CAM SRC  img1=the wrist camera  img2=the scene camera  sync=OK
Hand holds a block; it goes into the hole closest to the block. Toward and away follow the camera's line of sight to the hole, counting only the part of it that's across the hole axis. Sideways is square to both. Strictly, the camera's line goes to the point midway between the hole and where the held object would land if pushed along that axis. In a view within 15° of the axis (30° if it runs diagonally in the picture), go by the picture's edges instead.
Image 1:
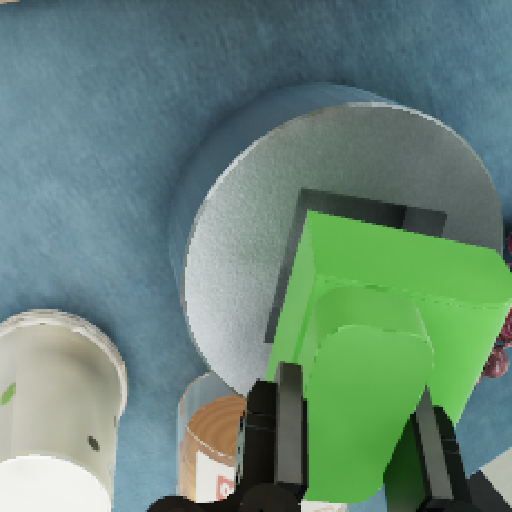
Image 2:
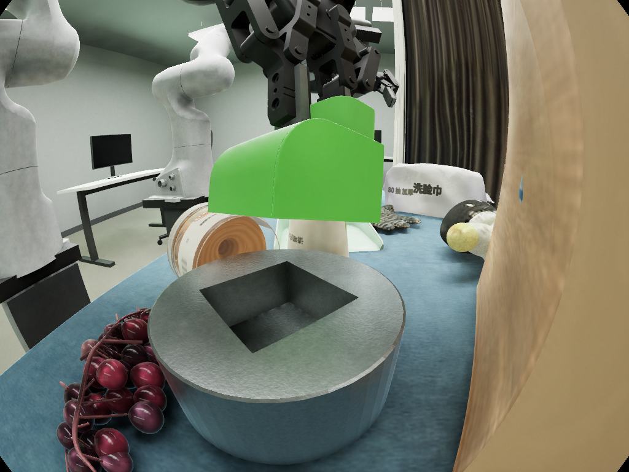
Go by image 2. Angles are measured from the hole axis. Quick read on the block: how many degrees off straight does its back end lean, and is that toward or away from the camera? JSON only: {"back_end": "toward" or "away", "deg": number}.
{"back_end": "away", "deg": 13.2}
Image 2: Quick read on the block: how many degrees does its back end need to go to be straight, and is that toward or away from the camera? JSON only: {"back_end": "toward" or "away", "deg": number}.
{"back_end": "toward", "deg": 13.2}
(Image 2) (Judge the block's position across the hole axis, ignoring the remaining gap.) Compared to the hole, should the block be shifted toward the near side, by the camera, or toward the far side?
Toward the near side, 2.4 mm.
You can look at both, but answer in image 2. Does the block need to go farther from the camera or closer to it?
Closer to the camera, by 2.4 mm.
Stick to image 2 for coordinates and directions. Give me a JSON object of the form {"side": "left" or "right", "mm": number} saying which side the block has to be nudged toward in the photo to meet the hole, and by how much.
{"side": "left", "mm": 10.6}
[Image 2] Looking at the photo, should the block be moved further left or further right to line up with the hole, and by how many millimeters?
Further left, 10.6 mm
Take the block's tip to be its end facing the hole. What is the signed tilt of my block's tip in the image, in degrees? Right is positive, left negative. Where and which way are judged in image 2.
-6.2°
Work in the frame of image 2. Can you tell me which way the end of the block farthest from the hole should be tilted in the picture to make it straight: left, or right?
Left
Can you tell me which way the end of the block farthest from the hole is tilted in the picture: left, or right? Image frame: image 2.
Right
